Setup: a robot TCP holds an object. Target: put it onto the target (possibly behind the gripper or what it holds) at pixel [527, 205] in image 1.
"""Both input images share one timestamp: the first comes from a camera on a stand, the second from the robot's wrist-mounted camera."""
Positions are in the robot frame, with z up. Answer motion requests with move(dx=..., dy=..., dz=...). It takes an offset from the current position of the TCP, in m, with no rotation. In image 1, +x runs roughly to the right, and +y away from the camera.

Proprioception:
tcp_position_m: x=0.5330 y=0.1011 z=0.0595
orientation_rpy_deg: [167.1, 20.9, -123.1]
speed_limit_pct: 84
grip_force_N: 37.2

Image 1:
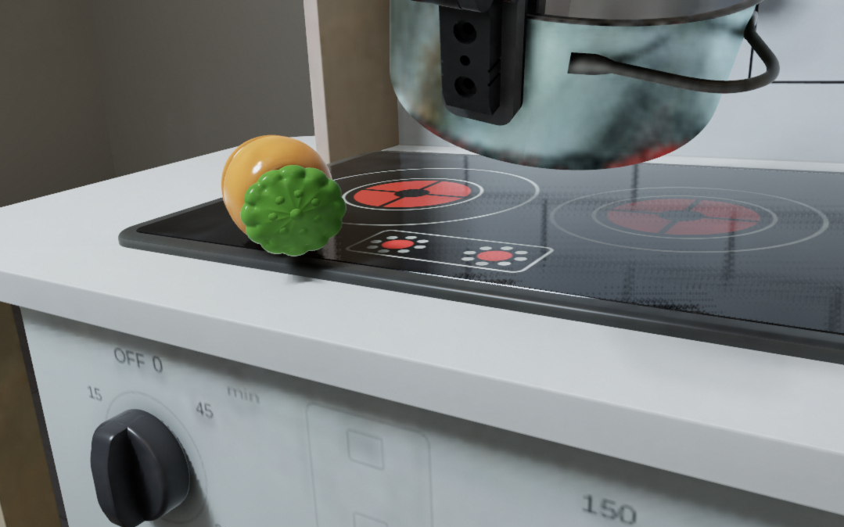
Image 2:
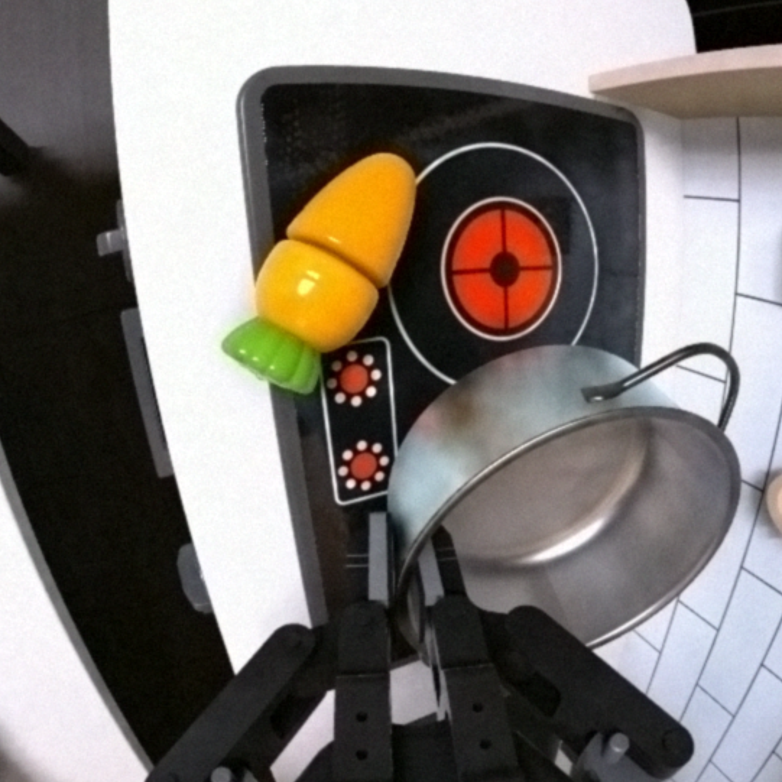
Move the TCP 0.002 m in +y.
move(dx=0.0000, dy=0.0020, dz=0.0000)
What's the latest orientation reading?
[167.1, 20.9, -123.1]
